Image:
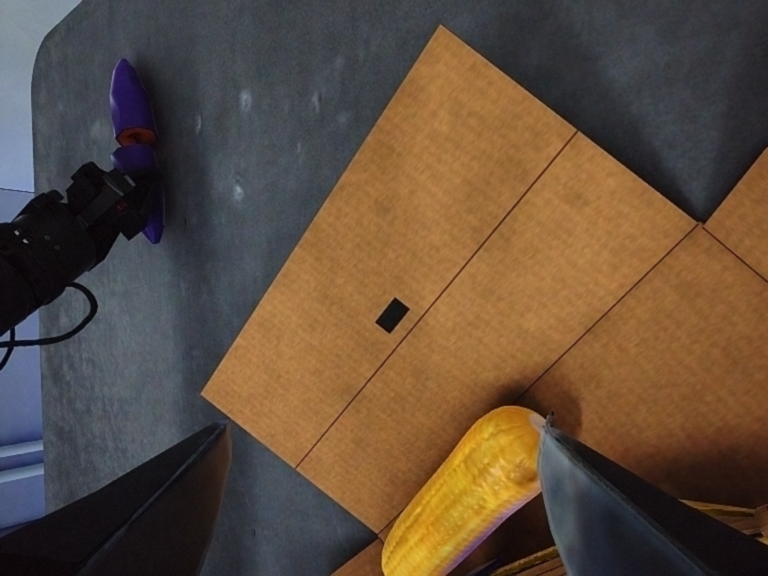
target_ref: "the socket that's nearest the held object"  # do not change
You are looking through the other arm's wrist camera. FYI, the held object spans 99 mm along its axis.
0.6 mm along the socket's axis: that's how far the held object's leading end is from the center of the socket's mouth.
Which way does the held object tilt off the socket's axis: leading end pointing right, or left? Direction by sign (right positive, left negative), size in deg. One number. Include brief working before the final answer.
Leading end at (128, 138)
50 mm back along its center line: (142, 190)
If it were straight, that would be at (138, 188)
The difference has a component of 3.8 px right
At about 1.25 px/mm, that's 3.8 / 1.25 = 3.0 mm
Its rear end leans asin(3.0 / 50) = 3° that way, so its leading end points left
Answer: -3
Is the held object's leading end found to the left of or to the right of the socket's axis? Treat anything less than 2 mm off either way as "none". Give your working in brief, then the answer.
Leading end at (128, 138), socket at (137, 138)
Gap along the axis ≈ 0.6 mm
Pushed straight in, it lands at (128, 137)
Its miss has a component of 8.3 px left
Scale that way ≈ 1.22 px/mm
Offset = 8.3 / 1.22 = 6.8 mm
Answer: left
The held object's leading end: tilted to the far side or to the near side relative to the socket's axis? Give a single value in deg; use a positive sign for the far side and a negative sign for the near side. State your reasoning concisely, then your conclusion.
Leading end at (128, 138)
50 mm back along its center line: (142, 190)
If it were straight, that would be at (138, 188)
The difference has a component of 2.5 px to the far side
At about 0.58 px/mm, that's 2.5 / 0.58 = 4.3 mm
Its rear end leans asin(4.3 / 50) = 5° that way, so its leading end points to the near side
Answer: -5
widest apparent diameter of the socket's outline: 20 px
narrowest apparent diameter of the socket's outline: 11 px
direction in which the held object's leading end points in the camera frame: [-0.31, -0.94, 0.17]
